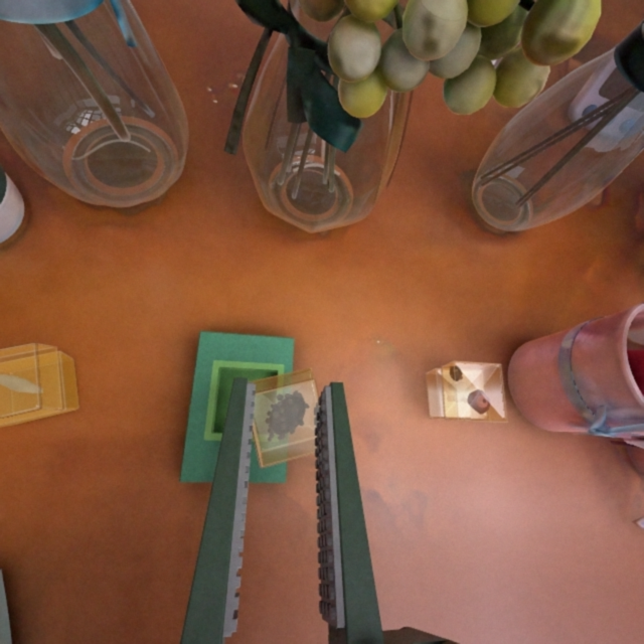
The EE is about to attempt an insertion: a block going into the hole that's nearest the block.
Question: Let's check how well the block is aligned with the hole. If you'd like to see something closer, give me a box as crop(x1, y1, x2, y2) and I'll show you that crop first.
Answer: crop(180, 330, 380, 530)
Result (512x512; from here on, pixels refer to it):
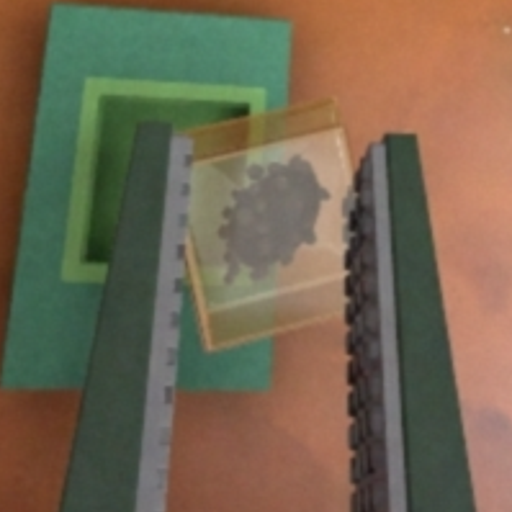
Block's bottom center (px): (270, 204)
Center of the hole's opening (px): (168, 180)
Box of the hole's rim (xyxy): [79, 93, 250, 268]
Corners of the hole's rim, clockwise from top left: (99, 93), (250, 102), (239, 268), (79, 264)
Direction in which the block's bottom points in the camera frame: [-0.16, -0.08, 0.98]
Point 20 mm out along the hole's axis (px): (164, 175)
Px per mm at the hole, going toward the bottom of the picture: 5.2
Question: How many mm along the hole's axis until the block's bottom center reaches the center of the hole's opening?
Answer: Hard to tell when looking along the axis: probably 19 to 38 mm. A look from the side would settle it.
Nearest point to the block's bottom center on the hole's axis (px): (162, 173)
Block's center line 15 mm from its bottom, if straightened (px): (277, 202)
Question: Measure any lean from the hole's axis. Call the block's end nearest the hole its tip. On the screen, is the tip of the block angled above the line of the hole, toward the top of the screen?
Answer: Yes
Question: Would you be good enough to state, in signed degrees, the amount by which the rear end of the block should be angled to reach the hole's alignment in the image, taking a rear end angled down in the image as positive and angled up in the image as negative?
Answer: -20°
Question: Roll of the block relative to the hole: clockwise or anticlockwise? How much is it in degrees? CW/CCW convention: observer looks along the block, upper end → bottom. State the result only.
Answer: Anticlockwise, 17 degrees
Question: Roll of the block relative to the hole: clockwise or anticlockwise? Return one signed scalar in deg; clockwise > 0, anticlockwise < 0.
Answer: -17
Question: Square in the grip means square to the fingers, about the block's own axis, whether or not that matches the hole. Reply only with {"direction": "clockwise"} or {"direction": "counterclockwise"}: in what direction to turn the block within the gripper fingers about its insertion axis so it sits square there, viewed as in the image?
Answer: {"direction": "clockwise"}
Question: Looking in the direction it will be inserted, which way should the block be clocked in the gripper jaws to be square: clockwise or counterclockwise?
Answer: Clockwise
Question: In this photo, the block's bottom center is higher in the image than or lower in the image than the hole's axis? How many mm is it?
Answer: Lower, 5.0 mm
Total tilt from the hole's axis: 20 degrees
